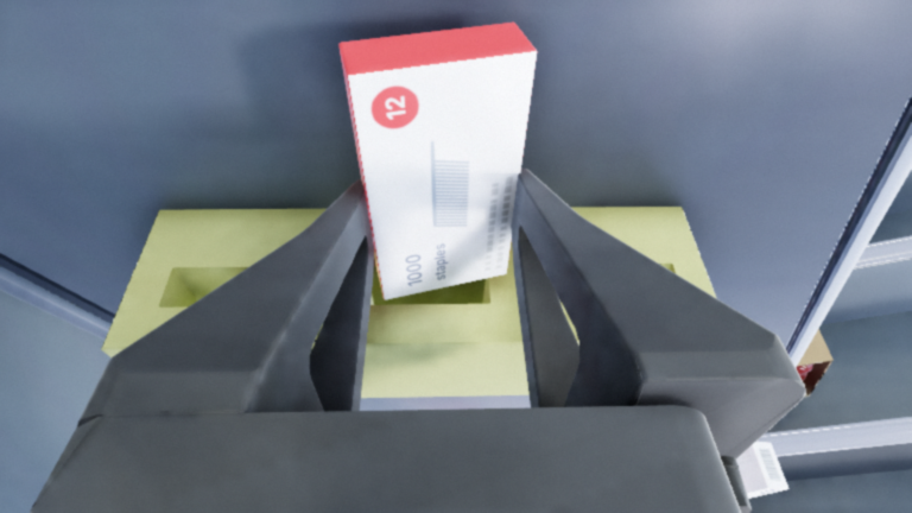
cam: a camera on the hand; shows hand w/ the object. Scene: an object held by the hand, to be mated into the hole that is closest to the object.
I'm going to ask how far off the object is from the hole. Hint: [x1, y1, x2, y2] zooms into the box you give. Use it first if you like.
[260, 0, 620, 360]
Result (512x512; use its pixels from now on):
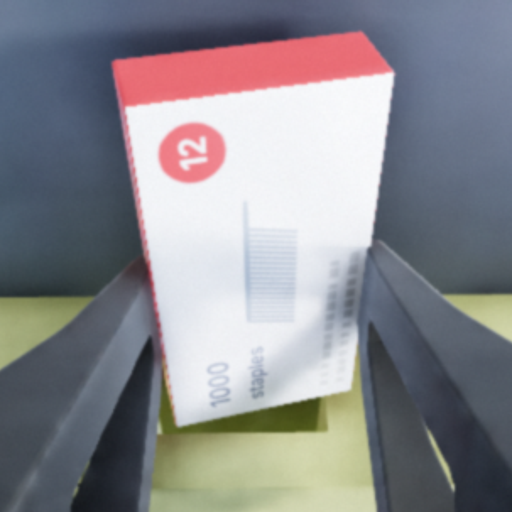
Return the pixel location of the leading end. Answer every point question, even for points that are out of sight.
(257, 385)
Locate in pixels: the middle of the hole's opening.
(237, 404)
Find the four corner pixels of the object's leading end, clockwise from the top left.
(165, 379), (331, 346), (351, 390), (176, 428)
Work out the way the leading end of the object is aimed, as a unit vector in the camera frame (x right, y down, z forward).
[-0.01, 0.66, 0.75]
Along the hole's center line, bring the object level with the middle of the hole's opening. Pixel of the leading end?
(257, 394)
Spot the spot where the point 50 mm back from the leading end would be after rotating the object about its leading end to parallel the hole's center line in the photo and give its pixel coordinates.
(258, 196)
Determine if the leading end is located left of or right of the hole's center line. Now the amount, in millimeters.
right, 4.3 mm
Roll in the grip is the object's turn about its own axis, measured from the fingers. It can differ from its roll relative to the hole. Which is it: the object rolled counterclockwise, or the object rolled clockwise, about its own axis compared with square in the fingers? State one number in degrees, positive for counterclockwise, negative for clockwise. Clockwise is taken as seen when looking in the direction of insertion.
14
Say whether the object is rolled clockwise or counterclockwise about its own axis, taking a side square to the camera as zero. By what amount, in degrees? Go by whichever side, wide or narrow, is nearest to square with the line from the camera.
counterclockwise, 14°
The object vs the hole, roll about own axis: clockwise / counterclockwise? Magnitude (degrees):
counterclockwise, 14°
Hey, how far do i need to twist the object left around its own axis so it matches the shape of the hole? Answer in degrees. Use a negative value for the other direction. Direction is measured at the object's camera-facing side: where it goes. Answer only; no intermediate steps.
14
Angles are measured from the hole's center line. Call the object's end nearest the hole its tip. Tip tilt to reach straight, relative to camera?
5° away from the camera.
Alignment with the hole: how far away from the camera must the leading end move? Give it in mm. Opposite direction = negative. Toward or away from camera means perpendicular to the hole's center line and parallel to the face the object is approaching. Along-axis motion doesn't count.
-2.3
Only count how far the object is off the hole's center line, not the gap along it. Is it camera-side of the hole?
No.
